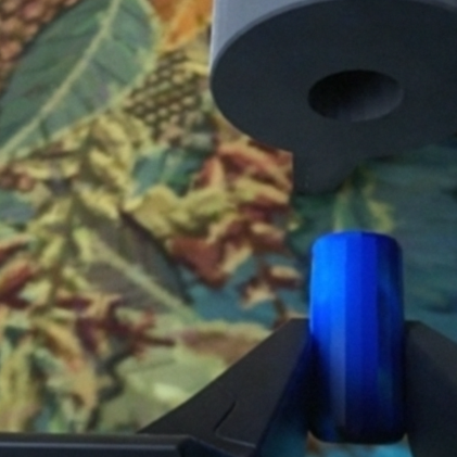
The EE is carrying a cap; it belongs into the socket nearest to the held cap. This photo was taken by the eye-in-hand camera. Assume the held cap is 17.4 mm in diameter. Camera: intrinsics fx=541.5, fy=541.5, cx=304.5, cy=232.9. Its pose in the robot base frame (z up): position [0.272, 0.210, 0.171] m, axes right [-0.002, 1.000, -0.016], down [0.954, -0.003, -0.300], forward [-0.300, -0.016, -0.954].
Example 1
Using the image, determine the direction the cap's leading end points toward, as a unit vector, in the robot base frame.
[-1.00, 0.03, -0.03]
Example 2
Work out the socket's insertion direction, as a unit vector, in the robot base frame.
[-1.00, 0.00, 0.00]
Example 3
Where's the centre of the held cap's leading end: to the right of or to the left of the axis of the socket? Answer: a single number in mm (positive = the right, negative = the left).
0
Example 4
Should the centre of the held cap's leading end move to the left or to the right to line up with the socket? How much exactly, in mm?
0 mm
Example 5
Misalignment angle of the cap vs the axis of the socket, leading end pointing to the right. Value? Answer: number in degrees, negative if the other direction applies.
1
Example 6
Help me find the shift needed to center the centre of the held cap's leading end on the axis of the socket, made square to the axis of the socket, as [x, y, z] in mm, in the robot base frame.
[0.0, 1.1, -7.5]
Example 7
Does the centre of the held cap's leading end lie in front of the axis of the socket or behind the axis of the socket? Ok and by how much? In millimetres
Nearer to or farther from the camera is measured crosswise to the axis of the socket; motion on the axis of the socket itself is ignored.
In front, 8 mm
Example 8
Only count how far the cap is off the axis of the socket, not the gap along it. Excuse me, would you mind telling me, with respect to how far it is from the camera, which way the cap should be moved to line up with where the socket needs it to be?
Farther from the camera
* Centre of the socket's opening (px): (354, 97)
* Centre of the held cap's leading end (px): (357, 245)
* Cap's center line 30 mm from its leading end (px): (357, 406)
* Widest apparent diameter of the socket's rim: 96 px
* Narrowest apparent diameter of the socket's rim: 51 px
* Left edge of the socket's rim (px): (307, 100)
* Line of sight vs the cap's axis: 72°
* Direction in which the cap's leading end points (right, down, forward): [0.03, -0.94, 0.33]
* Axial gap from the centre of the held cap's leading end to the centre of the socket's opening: 37 mm
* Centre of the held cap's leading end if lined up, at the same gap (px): (359, 255)
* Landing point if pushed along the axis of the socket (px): (352, 79)
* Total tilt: 2°
